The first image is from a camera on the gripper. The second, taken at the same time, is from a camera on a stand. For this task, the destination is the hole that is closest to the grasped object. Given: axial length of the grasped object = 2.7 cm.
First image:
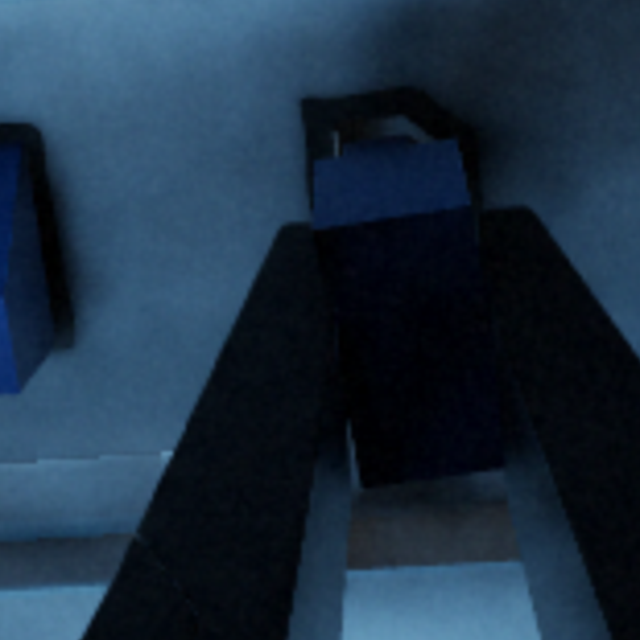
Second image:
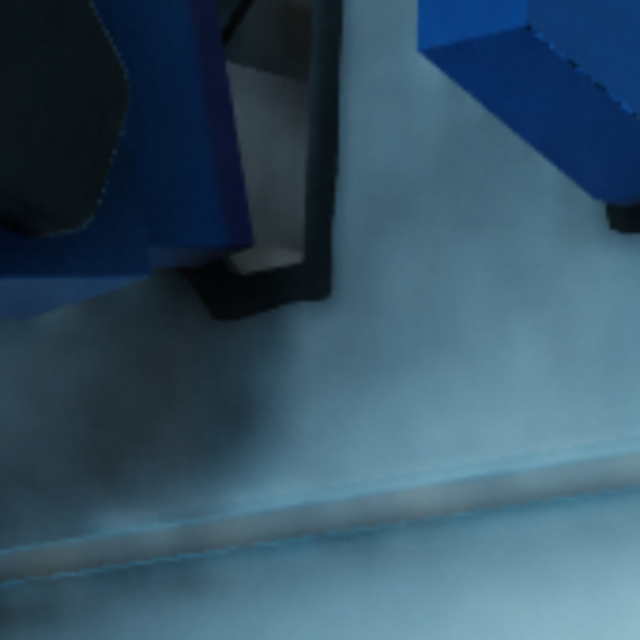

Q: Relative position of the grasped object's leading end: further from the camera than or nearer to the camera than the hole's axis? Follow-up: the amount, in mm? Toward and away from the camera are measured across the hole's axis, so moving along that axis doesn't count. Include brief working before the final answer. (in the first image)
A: The first image: leading end at (401, 224), hole at (395, 207)
The second image: leading end at (193, 130), hole at (254, 128)
Let g be the gap along the axis, d the offset away from the first image's camera, and s the offset to the right in the first image
s ≈ 0.4 mm
In the first image it looks 1.6 mm out along the axis: 0.5 g + 0.86 d = 1.6
In the second image it looks 3.7 mm out along the axis: 0.77 g + 0.21 d + 0.6 s = 3.7
Solving: g = 4.7 mm, d = -0.9 mm
Answer: 0.9 mm nearer
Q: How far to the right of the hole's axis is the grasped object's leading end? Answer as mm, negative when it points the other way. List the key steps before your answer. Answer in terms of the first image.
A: Leading end at (401, 224), hole at (395, 207)
Gap along the axis ≈ 4.7 mm
Pushed straight in, it lands at (399, 198)
Its miss has a component of 4.2 px to the right
Scale that way ≈ 11.09 px/mm
Offset = 4.2 / 11.09 = 0.4 mm
Answer: 0.4
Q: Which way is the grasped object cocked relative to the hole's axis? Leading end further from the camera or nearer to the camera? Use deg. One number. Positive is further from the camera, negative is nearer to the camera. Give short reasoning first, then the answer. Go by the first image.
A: Leading end at (401, 224)
20 mm back along its center line: (411, 314)
If it were straight, that would be at (415, 356)
The difference has a component of 39.6 px nearer to the camera
At about 10.84 px/mm, that's 39.6 / 10.84 = 3.7 mm
Its tail end leans asin(3.7 / 20) = 11° that way, so its leading end points further from the camera
Answer: 11
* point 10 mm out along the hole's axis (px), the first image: (401, 266)
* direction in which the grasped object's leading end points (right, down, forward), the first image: [0.06, -0.19, 0.98]
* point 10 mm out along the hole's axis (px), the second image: (133, 97)
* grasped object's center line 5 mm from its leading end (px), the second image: (132, 129)
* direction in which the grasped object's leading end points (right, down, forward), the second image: [0.70, 0.04, 0.71]
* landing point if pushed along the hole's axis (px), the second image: (250, 144)
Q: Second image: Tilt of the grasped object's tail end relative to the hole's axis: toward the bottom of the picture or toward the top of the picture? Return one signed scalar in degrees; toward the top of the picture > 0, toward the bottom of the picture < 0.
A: -10
